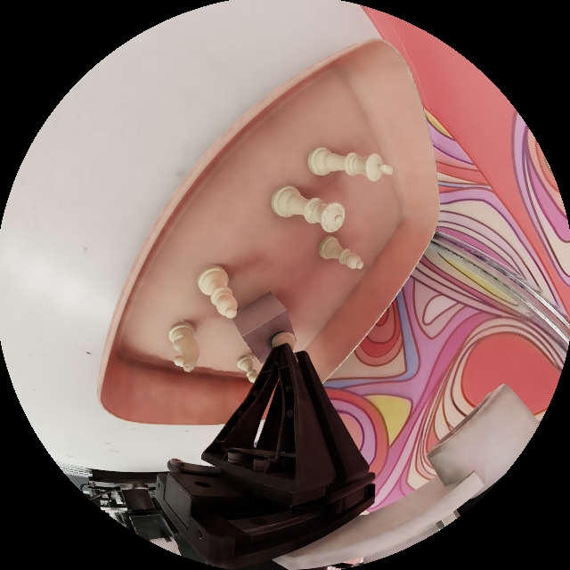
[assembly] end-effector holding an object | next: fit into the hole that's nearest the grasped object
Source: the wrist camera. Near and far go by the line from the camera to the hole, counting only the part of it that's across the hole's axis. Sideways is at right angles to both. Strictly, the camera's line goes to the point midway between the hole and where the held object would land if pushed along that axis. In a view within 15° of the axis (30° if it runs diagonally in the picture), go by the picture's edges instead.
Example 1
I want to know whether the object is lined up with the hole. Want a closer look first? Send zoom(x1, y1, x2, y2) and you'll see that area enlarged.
zoom(220, 280, 320, 380)
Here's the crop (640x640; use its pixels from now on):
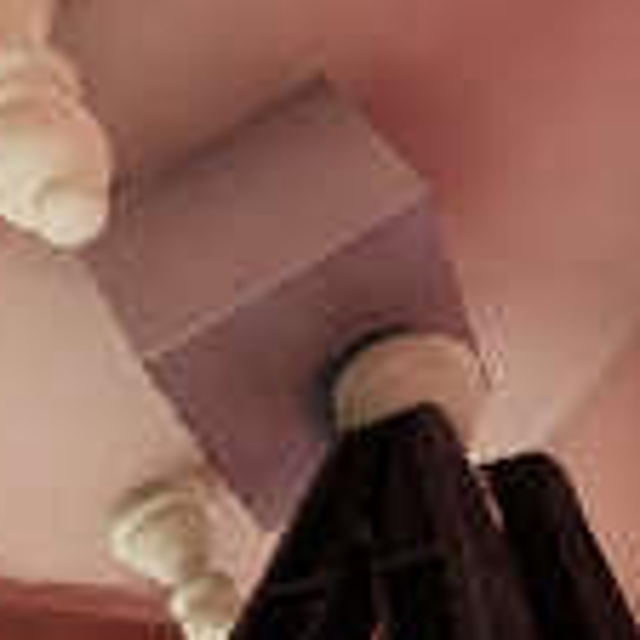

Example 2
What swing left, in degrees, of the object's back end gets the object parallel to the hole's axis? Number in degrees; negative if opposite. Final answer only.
-15.0

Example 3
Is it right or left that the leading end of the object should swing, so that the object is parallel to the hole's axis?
Left

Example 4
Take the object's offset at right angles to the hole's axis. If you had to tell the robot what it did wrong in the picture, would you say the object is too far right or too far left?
I'd say it's too far right.

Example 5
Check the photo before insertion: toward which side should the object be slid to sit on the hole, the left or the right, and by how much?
The left, 3.0 mm

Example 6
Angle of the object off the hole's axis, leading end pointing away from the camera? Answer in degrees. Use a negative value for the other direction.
12.6

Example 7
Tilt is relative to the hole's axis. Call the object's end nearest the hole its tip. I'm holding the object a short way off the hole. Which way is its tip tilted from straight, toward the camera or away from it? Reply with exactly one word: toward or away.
away

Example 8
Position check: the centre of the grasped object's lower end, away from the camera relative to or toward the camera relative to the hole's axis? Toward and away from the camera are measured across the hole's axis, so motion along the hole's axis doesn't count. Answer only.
Toward

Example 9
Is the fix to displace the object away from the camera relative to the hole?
Yes
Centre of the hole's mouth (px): (369, 385)
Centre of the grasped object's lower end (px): (407, 386)
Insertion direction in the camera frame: [-0.52, -0.49, 0.70]
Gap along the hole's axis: 5.4 mm
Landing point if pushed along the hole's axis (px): (380, 352)
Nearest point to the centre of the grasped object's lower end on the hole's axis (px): (395, 419)
